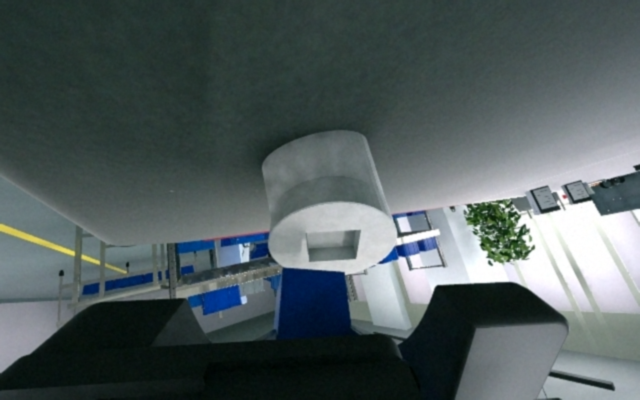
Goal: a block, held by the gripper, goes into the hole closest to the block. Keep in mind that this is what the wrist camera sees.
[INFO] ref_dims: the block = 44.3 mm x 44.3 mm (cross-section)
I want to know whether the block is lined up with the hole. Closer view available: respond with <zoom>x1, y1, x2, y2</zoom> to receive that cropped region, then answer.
<zoom>250, 190, 420, 360</zoom>
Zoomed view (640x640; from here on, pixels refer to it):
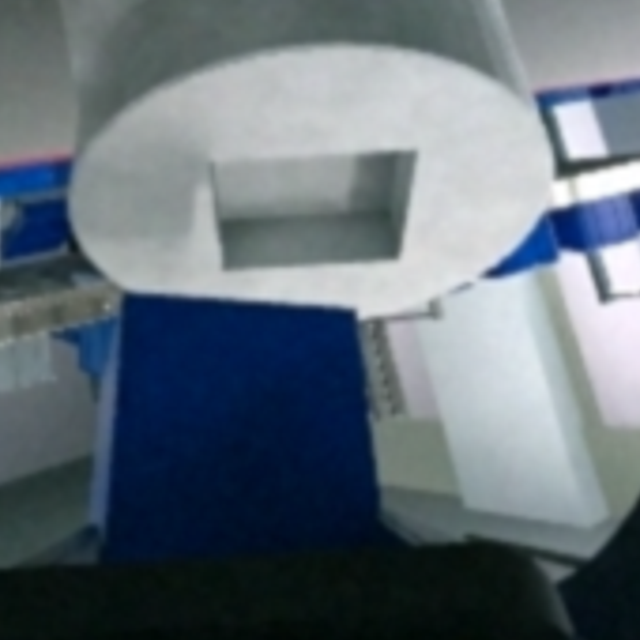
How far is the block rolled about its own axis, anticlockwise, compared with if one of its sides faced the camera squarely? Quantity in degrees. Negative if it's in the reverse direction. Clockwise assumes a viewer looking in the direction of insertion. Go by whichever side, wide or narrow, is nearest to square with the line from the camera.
-11
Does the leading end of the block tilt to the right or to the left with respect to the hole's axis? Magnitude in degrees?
1° right
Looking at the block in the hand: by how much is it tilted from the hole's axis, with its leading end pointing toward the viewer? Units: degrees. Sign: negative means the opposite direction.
+1
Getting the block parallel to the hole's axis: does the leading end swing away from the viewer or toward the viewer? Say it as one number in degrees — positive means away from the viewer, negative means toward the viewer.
+1
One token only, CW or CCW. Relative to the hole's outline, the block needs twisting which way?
CCW
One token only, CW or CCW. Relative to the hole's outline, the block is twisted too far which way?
CW
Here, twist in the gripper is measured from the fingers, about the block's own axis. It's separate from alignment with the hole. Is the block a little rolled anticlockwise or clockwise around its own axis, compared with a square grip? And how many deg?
12° clockwise
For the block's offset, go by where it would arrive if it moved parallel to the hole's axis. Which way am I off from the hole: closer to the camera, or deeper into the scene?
Closer to the camera.
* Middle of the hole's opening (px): (312, 215)
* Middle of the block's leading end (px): (220, 351)
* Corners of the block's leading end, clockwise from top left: (123, 290), (357, 307), (298, 401), (100, 391)
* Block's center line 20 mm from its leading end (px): (221, 455)
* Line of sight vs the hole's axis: 57°
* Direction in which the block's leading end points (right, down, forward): [-0.04, -0.71, 0.70]
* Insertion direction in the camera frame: [-0.05, -0.70, 0.71]
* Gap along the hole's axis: 32.9 mm
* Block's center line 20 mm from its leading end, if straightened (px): (222, 455)
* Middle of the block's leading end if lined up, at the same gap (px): (327, 351)
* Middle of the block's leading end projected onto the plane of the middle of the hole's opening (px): (218, 213)
